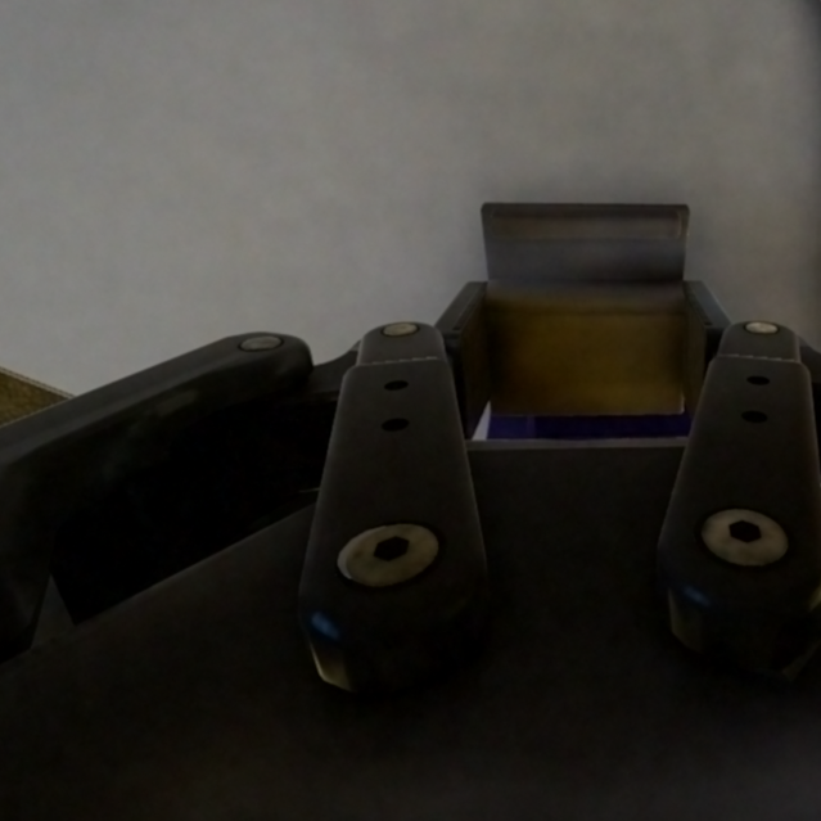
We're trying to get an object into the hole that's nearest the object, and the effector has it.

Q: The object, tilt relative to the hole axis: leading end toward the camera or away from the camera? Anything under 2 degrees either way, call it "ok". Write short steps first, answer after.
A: If it were straight, the object would be seen about 46° from end-on
It's seen about 51° from end-on
Its rear end leans 51 - 46 = 5° away from the camera, so its leading end points toward the camera
Answer: toward

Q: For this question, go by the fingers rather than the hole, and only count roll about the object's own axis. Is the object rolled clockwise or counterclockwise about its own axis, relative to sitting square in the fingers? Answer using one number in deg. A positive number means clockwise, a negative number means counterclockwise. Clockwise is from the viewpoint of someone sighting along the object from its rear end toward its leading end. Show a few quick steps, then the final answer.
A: Across its leading end, its midline runs from (495,391) to (677,389)
Square in the fingers, that would run from (495,390) to (677,390)
So it's rolled about 1° counterclockwise
Answer: -1

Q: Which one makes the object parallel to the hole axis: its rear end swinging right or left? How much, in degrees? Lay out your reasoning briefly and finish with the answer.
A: Leading end at (586,390)
30 mm back along its center line: (587,277)
If it were straight, that would be at (585,284)
The difference has a component of 1.3 px right
At about 4.88 px/mm, that's 1.3 / 4.88 = 0.3 mm
Its rear end leans asin(0.3 / 30) = 1° that way, so its leading end points left
Answer: 1 degree left

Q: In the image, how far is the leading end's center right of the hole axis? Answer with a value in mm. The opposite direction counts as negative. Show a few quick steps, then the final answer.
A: Leading end at (586,390), hole at (617,405)
Gap along the axis ≈ 6.9 mm
Pushed straight in, it lands at (587,410)
Its miss has a component of 30.0 px left
Scale that way ≈ 4.07 px/mm
Offset = 30.0 / 4.07 = 7.4 mm
Answer: -7.4

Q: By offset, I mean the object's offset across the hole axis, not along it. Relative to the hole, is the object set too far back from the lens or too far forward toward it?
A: Too far forward toward the lens, 2.0 mm.

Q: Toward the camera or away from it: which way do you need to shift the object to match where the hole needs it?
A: Away
